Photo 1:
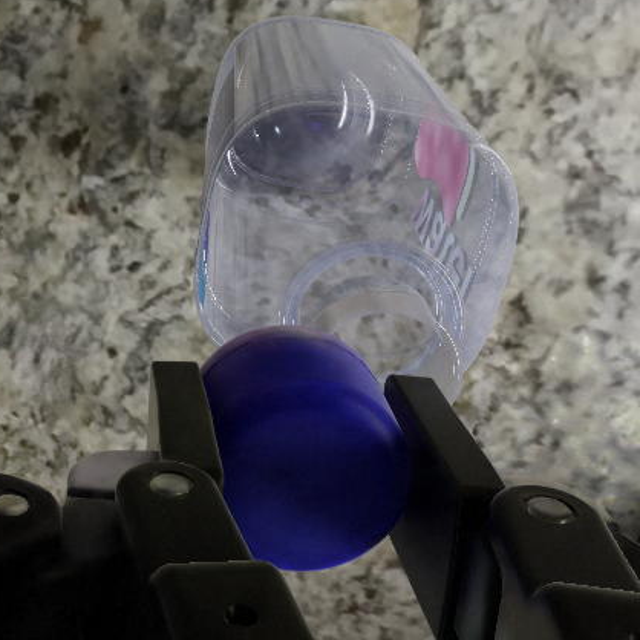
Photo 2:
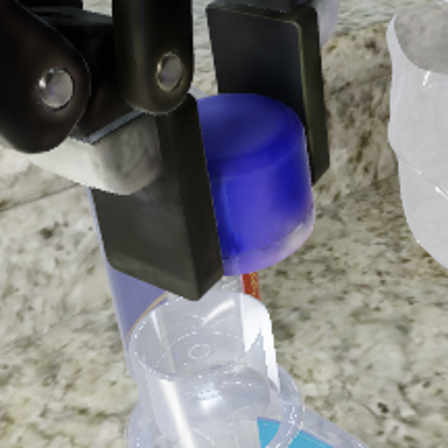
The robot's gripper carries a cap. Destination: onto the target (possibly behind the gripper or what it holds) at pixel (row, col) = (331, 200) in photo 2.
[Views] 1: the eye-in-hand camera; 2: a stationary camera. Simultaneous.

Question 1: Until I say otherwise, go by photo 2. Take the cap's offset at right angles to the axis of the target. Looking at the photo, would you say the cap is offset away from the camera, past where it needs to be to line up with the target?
Yes
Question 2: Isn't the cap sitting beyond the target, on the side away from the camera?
Yes
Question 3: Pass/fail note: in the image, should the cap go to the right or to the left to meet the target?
To the left
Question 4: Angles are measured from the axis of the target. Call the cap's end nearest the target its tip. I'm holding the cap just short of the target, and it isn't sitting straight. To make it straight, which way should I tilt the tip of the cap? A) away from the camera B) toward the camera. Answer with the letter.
B
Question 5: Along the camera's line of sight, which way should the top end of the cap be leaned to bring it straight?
Away from the camera
